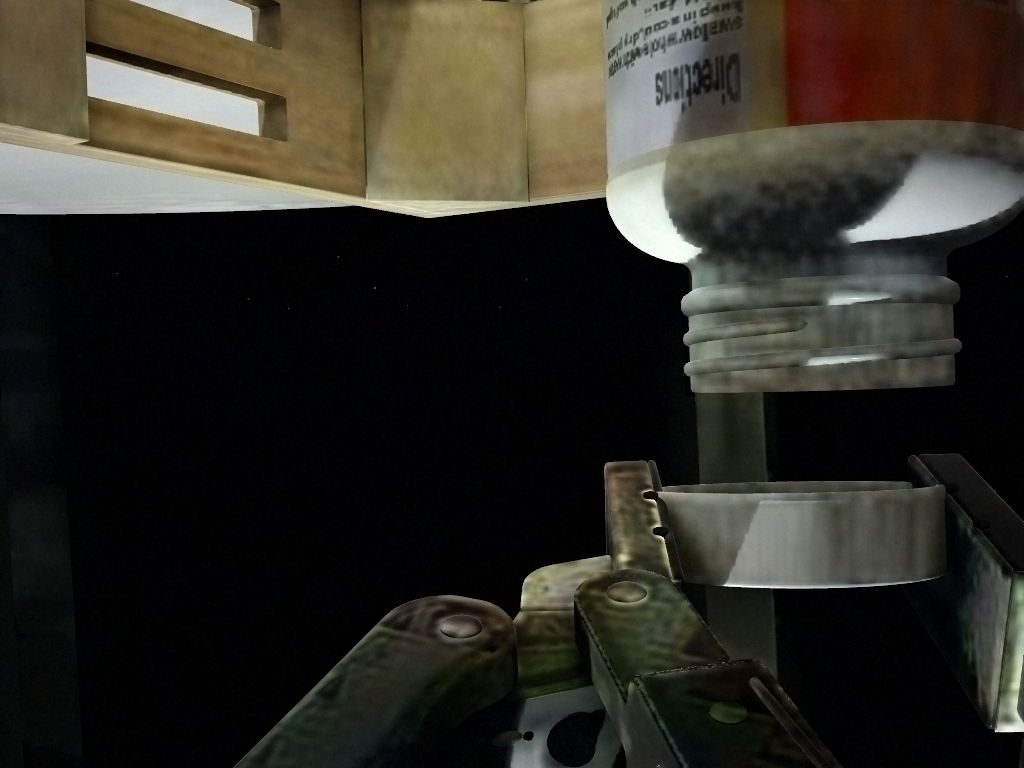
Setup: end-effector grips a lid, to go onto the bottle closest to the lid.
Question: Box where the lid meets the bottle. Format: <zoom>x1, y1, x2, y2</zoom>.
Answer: <zoom>394, 138, 1024, 768</zoom>
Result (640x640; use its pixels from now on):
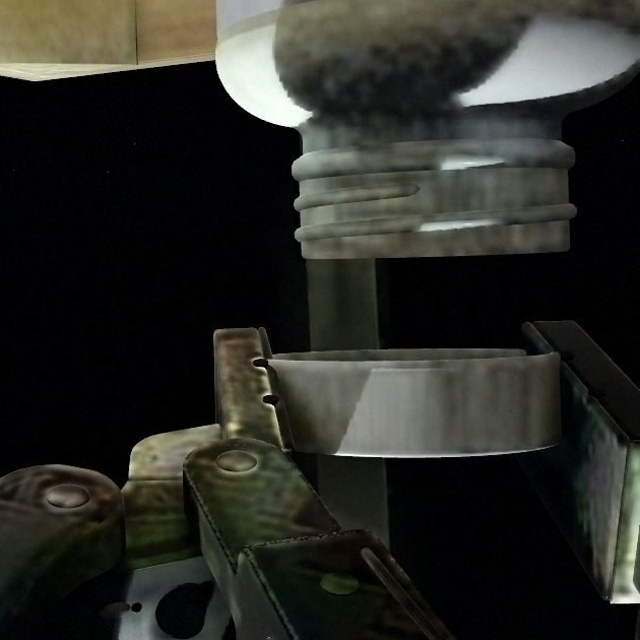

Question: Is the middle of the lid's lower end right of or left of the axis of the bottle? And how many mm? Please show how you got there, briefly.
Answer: Leading end at (403, 354), bottle at (432, 254)
Gap along the axis ≈ 13.4 mm
Pushed straight on, it lands at (400, 255)
Its miss has a component of 32.3 px left
Scale that way ≈ 7.65 px/mm
Offset = 32.3 / 7.65 = 4.2 mm
=> 4.2 mm left

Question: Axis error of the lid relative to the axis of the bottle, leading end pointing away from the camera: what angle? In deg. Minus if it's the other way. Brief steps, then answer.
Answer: Leading end at (403, 354)
10 mm back along its center line: (406, 428)
If it were straight, that would be at (405, 428)
The difference has a component of 0.7 px toward the camera
At about 1.2 px/mm, that's 0.7 / 1.2 = 0.6 mm
Its tail end leans asin(0.6 / 10) = 3° that way, so its leading end points away from the camera
=> 3

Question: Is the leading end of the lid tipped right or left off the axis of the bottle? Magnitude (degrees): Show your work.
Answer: Leading end at (403, 354)
10 mm back along its center line: (406, 428)
If it were straight, that would be at (405, 428)
The difference has a component of 0.7 px right
At about 7.61 px/mm, that's 0.7 / 7.61 = 0.1 mm
Its tail end leans asin(0.1 / 10) = 1° that way, so its leading end points left
=> 1° left
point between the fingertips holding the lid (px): (388, 389)
